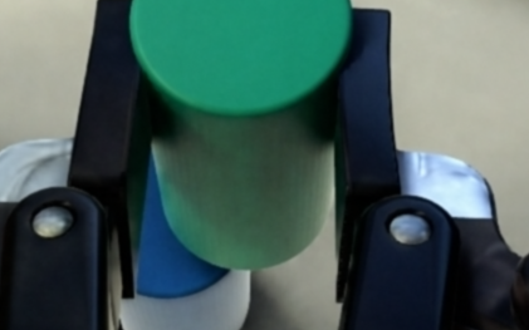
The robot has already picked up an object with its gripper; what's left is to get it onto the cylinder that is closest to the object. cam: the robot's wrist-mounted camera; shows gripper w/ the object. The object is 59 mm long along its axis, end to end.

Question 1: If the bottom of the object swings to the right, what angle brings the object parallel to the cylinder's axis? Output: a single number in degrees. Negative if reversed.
0.0
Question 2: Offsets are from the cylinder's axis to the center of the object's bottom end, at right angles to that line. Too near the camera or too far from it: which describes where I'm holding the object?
Too far from it.
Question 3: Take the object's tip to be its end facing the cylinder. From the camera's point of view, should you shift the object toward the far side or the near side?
The near side
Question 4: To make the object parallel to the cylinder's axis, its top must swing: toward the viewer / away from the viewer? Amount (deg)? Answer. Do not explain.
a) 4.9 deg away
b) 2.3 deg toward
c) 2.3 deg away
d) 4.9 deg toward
d
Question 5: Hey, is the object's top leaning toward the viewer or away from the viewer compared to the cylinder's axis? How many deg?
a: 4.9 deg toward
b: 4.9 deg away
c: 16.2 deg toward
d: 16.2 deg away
b
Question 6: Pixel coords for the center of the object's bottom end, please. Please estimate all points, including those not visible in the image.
[247, 192]
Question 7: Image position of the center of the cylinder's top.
[167, 216]
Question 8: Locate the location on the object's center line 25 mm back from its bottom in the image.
[245, 129]
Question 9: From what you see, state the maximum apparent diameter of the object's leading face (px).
170 px
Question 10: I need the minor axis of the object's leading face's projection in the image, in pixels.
154 px
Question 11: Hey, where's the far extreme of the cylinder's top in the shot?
[159, 137]
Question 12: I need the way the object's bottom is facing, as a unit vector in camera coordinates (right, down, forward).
[-0.01, 0.41, 0.91]
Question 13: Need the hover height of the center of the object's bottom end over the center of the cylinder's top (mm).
5.9 mm
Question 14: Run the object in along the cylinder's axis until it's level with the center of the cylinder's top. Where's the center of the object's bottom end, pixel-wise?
[247, 202]
